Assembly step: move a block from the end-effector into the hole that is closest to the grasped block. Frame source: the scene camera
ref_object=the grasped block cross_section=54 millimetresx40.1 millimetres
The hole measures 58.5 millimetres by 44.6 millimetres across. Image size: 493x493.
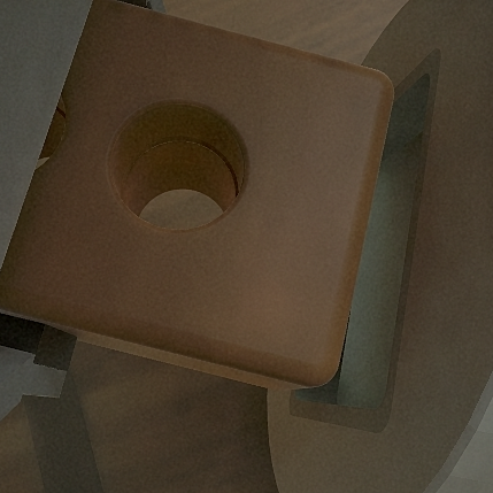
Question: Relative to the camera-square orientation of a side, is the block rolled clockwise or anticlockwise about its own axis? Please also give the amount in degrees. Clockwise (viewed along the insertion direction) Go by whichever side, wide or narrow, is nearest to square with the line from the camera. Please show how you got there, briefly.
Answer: Across its leading end, its midline runs from (312, 388) to (367, 128)
Square to the camera, that would run from (305, 383) to (378, 115)
So it's rolled about 17° anticlockwise
So: Anticlockwise, 17°
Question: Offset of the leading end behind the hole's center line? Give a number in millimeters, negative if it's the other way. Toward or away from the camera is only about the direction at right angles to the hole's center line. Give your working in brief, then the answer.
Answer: Leading end at (341, 252), hole at (353, 254)
Gap along the axis ≈ 4.3 mm
Pushed straight in, it lands at (362, 257)
Its miss has a component of 9.0 px toward the viewer
Scale that way ≈ 1.85 px/mm
Offset = 9.0 / 1.85 = 4.9 mm
So: -4.9
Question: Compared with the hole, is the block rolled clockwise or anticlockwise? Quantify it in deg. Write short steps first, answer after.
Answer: Across its leading end, its midline runs from (312, 388) to (367, 128)
Matched to the hole, that would run from (311, 388) to (367, 128)
So it's rolled about 0°
So: 0°
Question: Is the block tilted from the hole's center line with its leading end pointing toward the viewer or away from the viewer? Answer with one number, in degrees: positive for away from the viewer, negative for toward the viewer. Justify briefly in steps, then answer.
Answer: If it were straight, the block would be seen about 71° from end-on
It's seen about 80° from end-on
Its tail end leans 80 - 71 = 9° away from the viewer, so its leading end points toward the viewer
So: -9
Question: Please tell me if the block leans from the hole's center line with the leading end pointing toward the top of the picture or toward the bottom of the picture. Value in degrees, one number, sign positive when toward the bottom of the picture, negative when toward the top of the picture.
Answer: 0
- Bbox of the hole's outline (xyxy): [293, 66, 432, 410]
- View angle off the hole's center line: 70°
